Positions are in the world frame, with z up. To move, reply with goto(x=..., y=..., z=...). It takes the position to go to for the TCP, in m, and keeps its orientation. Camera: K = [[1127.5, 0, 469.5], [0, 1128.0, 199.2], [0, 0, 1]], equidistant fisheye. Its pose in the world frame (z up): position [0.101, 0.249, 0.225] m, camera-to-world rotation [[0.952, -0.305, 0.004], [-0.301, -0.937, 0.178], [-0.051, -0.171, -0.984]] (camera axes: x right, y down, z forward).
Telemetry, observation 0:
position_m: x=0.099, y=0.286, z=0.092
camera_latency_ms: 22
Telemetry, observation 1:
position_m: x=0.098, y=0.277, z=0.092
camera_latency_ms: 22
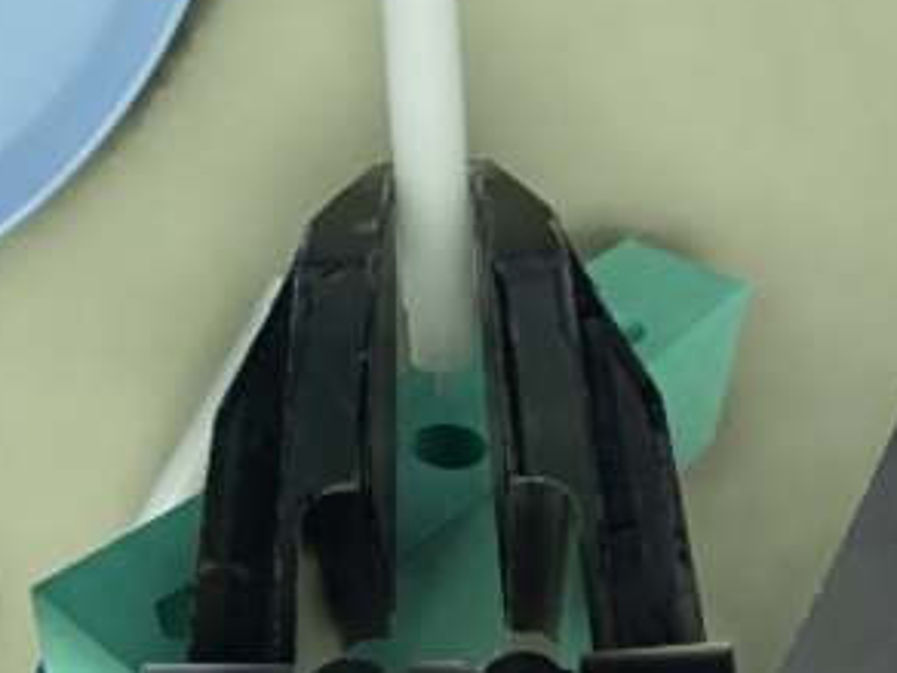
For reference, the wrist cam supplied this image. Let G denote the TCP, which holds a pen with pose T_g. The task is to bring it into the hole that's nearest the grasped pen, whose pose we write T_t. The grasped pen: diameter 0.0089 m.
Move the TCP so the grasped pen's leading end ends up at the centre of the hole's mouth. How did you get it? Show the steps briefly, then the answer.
Now at x=0.098, y=0.277, z=0.092
Move by x=-0.001, y=-0.006, z=0.007
x: 0.098 - 0.001 = 0.097
y: 0.277 - 0.006 = 0.271
z: 0.092 + 0.007 = 0.099
=> goto(x=0.097, y=0.271, z=0.099)

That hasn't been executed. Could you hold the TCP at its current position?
goto(x=0.098, y=0.277, z=0.092)
